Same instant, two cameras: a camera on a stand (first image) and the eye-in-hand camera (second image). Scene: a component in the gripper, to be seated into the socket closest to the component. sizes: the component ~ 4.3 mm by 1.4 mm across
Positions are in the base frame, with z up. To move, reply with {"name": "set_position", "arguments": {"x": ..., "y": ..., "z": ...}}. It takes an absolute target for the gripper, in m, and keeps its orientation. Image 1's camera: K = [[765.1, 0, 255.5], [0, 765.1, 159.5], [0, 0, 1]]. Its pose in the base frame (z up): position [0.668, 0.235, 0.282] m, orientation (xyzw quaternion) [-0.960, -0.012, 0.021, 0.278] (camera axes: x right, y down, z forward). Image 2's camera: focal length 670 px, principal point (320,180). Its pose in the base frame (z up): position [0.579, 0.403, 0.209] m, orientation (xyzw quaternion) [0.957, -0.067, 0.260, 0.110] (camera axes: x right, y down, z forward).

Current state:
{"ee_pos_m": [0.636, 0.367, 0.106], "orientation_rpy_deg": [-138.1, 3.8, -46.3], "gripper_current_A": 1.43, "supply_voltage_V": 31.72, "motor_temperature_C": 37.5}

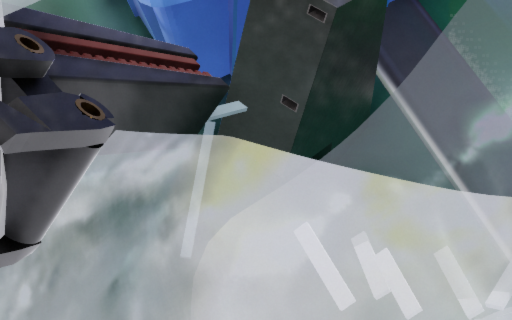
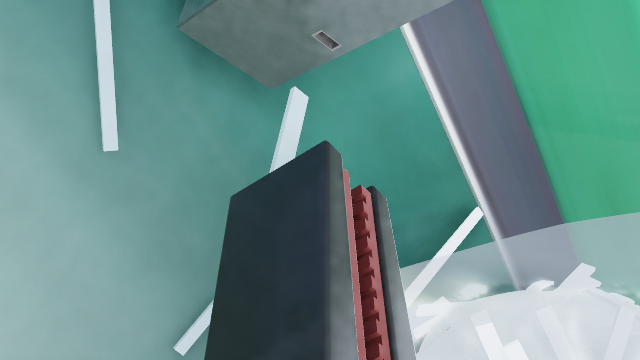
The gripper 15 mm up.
{"name": "set_position", "arguments": {"x": 0.636, "y": 0.367, "z": 0.121}}

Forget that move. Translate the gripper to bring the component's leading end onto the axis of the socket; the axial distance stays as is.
{"name": "set_position", "arguments": {"x": 0.640, "y": 0.362, "z": 0.102}}
